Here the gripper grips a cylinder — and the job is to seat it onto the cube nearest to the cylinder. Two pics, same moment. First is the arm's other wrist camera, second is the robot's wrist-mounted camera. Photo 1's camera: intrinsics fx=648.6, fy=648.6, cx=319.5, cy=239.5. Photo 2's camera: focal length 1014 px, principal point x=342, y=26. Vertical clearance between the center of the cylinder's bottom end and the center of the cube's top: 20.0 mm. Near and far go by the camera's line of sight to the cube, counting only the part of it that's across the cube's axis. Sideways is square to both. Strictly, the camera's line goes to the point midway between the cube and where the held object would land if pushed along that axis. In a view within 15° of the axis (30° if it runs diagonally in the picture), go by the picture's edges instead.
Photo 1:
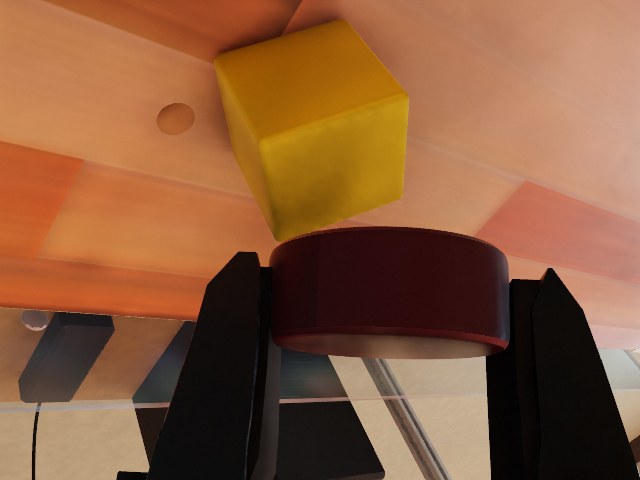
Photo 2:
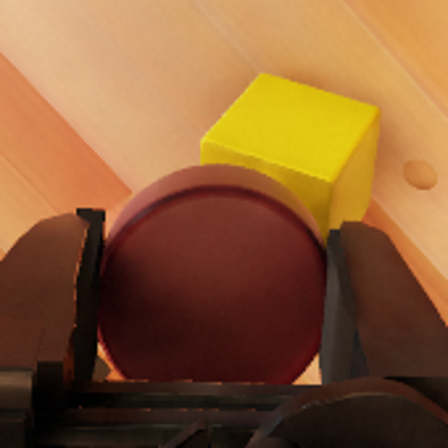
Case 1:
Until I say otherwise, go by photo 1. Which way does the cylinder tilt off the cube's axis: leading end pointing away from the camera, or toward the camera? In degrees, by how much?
Toward, 15.8°

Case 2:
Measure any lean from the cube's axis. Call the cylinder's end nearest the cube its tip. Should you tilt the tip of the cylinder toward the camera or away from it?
away

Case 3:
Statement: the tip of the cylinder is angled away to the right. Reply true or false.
true

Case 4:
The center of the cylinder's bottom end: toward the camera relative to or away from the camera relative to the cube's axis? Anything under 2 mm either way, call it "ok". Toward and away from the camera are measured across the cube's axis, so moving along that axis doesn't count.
Away

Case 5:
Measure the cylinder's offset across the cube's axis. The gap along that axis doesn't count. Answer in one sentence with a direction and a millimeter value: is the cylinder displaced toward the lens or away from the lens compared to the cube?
It is displaced 2 mm away from the lens.
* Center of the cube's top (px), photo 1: x=340, y=175
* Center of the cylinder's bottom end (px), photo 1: x=386, y=256
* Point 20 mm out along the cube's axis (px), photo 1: x=386, y=247
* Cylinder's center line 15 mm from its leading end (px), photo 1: x=385, y=339
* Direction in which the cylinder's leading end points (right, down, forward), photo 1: [0.04, -0.96, 0.26]
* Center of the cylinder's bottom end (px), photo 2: x=215, y=269
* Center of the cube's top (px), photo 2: x=261, y=216
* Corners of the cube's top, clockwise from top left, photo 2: x=199, y=139, x=332, y=183, x=321, y=290, x=197, y=245
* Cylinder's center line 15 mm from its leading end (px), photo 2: x=214, y=300
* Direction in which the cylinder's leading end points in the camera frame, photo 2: [-0.12, -0.13, 0.98]
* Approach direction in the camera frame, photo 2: [0.37, -0.45, 0.81]
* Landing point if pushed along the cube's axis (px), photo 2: x=261, y=206
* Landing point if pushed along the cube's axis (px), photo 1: x=341, y=184

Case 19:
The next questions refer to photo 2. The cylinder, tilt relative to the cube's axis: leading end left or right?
Left

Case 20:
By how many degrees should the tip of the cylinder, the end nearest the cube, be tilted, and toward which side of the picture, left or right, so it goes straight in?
12.5° to the right
